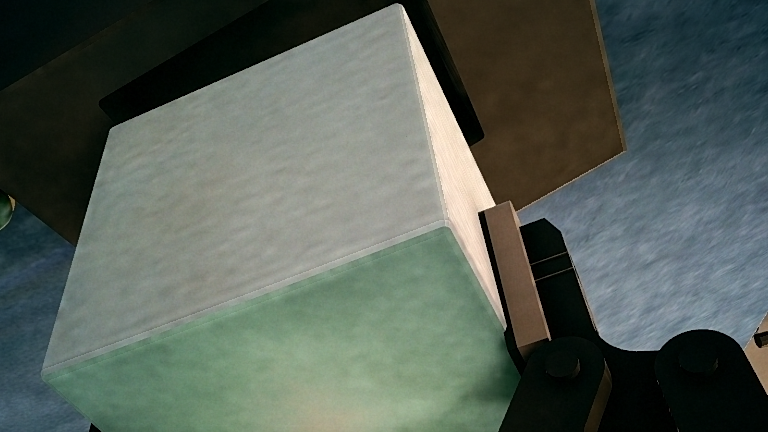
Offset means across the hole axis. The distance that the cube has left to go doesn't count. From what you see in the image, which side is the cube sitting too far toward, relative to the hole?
The left
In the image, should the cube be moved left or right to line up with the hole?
Right
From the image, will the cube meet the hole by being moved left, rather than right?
No
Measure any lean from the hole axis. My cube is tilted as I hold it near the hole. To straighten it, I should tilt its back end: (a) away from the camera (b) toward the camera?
a
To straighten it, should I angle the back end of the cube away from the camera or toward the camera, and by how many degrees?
Away from the camera, 13 degrees
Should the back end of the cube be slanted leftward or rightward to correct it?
It should be slanted rightward.
